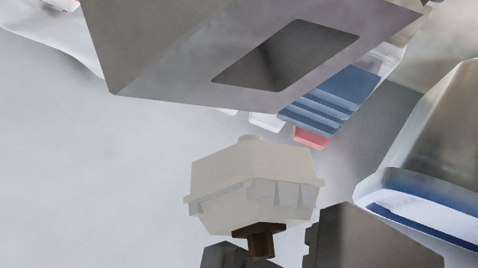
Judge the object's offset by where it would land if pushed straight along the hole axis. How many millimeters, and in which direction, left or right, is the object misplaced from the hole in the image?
9.6 mm, left
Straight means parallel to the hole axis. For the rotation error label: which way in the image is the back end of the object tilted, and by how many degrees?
Left, 14°
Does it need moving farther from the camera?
No.
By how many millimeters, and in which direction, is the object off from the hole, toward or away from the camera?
6.9 mm away from the camera
